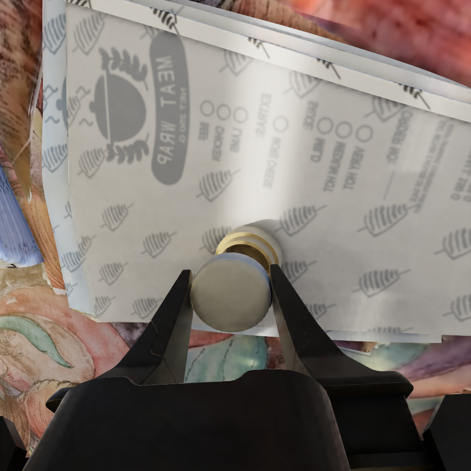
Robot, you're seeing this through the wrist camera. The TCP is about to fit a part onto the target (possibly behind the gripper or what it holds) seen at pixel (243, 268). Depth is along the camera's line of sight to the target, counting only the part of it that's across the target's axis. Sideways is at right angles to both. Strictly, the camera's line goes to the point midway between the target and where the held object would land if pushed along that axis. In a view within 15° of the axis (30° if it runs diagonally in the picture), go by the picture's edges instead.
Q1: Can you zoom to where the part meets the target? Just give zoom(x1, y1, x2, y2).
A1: zoom(160, 190, 310, 340)
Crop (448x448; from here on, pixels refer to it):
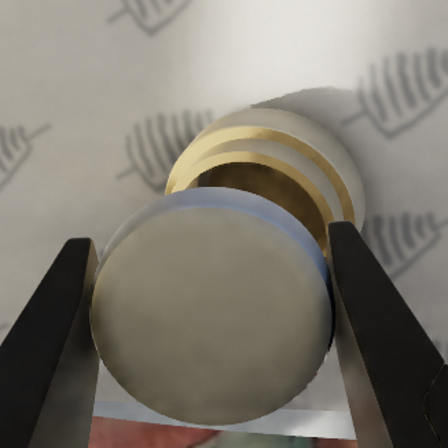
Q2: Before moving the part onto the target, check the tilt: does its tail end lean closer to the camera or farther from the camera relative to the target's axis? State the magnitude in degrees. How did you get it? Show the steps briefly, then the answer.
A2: Leading end at (213, 297)
10 mm back along its center line: (210, 326)
If it were straight, that would be at (195, 329)
The difference has a component of 8.8 px closer to the camera
At about 5.27 px/mm, that's 8.8 / 5.27 = 1.7 mm
Its tail end leans asin(1.7 / 10) = 10° that way, so its leading end points farther from the camera
So: 10 degrees closer
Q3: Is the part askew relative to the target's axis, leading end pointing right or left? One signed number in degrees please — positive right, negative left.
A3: -10
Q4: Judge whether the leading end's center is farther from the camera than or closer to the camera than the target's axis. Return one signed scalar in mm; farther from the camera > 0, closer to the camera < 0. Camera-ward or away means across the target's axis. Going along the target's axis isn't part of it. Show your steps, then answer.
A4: Leading end at (213, 297), target at (249, 234)
Gap along the axis ≈ 24.5 mm
Pushed straight on, it lands at (250, 232)
Its miss has a component of 2.4 px closer to the camera
Scale that way ≈ 4.61 px/mm
Offset = 2.4 / 4.61 = 0.5 mm
So: -0.5
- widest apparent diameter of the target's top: 179 px
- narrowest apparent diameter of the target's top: 155 px
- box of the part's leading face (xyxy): [95, 185, 333, 401]
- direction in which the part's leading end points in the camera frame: [0.05, -0.29, 0.96]
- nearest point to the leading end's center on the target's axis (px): (212, 299)
